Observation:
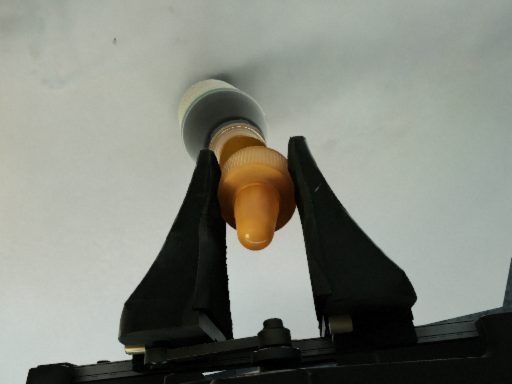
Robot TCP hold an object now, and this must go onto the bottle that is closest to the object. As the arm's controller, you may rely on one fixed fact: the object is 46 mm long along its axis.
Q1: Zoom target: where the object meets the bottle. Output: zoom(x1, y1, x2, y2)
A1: zoom(190, 100, 350, 260)
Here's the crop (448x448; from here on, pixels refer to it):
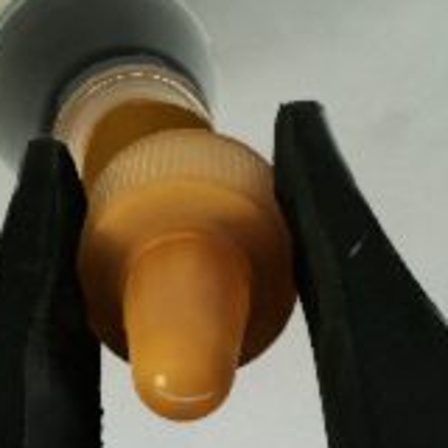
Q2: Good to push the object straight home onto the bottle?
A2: No. Tilt the object's back end 13 degrees right and 4 degrees up in the image, pivoting on its leading end. Then slide it straight on.
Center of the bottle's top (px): (154, 173)
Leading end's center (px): (189, 227)
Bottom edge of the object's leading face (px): (189, 320)
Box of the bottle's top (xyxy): [82, 101, 225, 243]
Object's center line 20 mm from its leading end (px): (186, 287)
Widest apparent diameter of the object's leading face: 209 px
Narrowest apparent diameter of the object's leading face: 192 px
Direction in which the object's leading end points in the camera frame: [0.02, -0.42, 0.91]
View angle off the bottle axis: 19 degrees
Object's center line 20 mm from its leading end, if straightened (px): (222, 276)
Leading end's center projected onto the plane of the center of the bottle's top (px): (152, 172)
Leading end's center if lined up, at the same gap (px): (192, 228)
